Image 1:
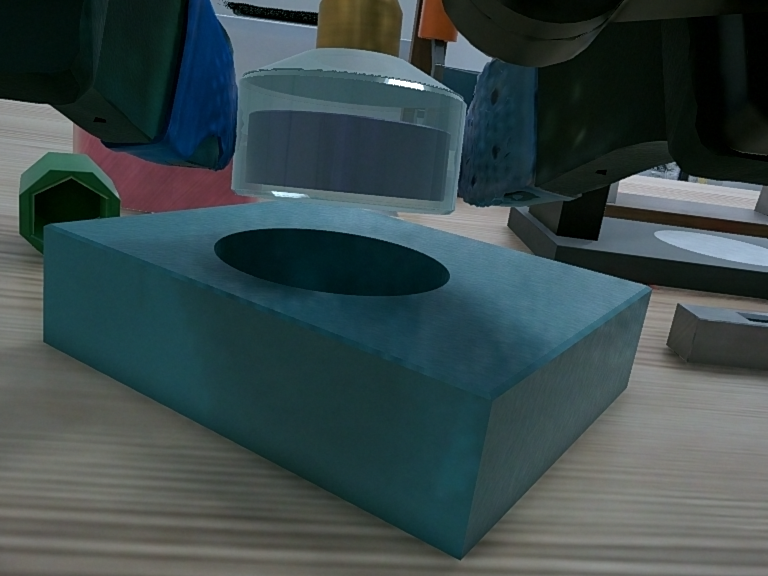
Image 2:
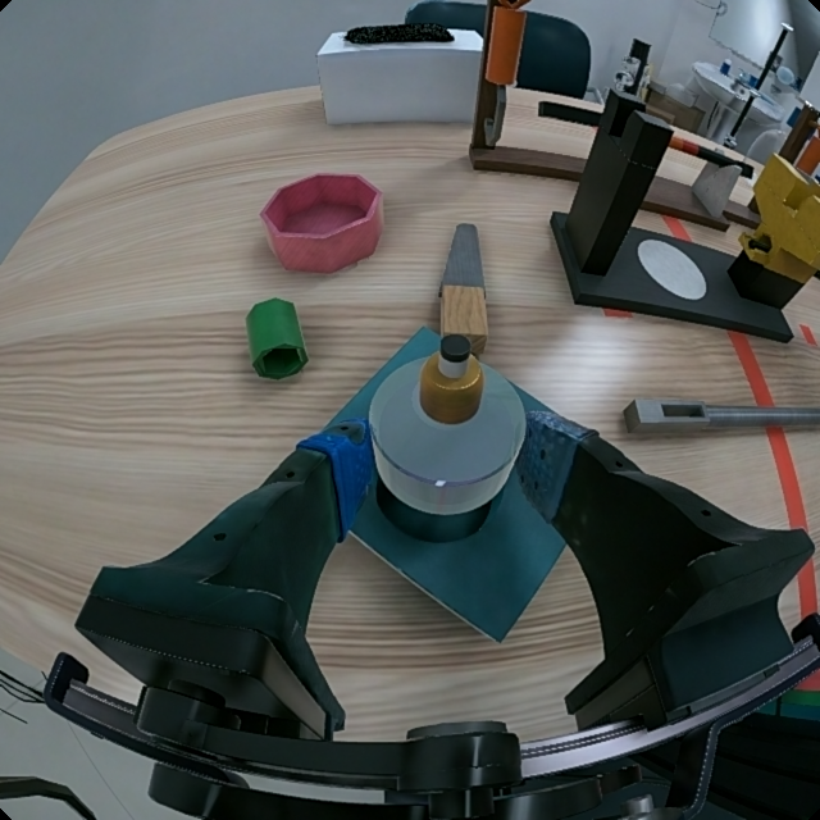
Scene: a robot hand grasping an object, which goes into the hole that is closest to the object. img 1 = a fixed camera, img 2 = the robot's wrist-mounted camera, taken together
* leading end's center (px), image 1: (343, 204)
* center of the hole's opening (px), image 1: (333, 257)
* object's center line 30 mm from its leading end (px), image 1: (357, 47)
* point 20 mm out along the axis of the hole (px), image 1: (346, 154)
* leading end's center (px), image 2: (444, 451)
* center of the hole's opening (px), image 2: (439, 476)
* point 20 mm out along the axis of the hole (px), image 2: (444, 456)
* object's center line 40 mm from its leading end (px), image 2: (453, 367)
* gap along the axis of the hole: 9.6 mm
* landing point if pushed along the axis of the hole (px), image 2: (441, 461)
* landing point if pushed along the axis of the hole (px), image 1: (338, 251)

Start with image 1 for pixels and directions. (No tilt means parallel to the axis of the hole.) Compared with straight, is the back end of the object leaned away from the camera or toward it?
Away from the camera

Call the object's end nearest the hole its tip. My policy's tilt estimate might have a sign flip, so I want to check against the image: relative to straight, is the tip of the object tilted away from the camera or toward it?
The tip is tilted toward the camera.

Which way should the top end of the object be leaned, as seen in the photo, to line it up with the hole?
Right

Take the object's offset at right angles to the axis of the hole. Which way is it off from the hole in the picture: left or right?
Right

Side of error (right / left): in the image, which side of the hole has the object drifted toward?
Right

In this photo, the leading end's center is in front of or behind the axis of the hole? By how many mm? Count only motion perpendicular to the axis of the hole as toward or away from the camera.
behind, 5.5 mm

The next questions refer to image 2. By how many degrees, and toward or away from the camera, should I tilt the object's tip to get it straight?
9 degrees, away from the camera.

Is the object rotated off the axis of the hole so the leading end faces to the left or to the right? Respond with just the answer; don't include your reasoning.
right

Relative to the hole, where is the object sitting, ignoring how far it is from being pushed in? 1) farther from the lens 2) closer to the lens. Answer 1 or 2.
1

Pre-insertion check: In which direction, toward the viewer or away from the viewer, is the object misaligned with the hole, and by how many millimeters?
Away from the viewer, 5.5 mm
